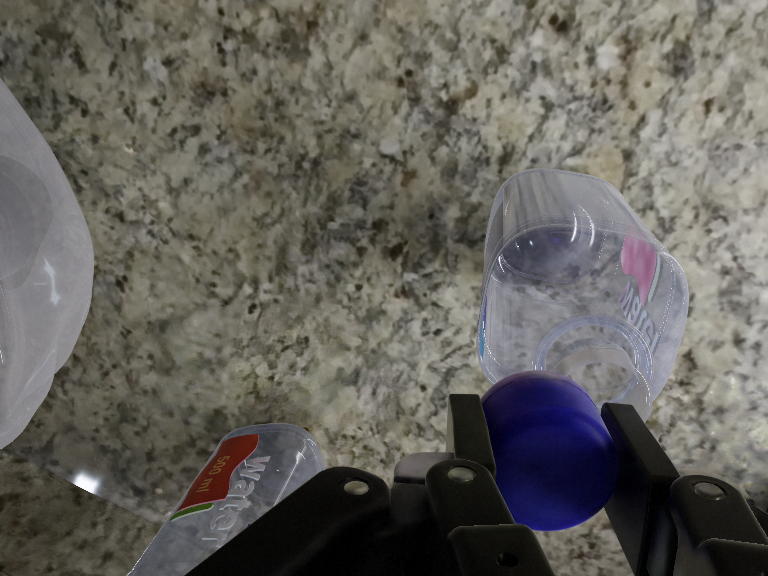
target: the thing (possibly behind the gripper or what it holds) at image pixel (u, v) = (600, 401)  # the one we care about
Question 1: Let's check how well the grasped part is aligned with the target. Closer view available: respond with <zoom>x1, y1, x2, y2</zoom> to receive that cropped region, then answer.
<zoom>360, 206, 730, 576</zoom>
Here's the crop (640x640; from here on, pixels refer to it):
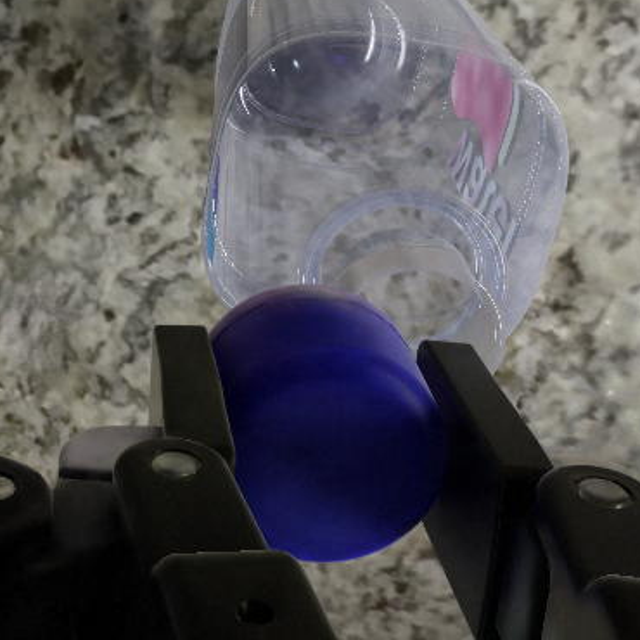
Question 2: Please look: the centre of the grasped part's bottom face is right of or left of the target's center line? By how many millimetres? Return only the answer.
left, 17 mm
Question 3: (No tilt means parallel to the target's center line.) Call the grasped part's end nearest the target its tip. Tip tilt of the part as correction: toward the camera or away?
As correction, the tip should be tilted 2° toward the camera.
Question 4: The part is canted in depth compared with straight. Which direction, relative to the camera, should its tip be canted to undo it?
Toward the camera
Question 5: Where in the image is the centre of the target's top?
(415, 338)
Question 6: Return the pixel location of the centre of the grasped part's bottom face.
(302, 385)
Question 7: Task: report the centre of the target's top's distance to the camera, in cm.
18.6 cm
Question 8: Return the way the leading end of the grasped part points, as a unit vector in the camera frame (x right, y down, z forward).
[0.06, -0.26, 0.96]
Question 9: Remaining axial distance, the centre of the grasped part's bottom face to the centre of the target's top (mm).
12 mm
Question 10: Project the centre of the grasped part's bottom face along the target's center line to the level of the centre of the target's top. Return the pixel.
(297, 343)
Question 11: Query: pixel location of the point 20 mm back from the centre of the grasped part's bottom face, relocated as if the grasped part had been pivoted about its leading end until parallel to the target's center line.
(310, 468)
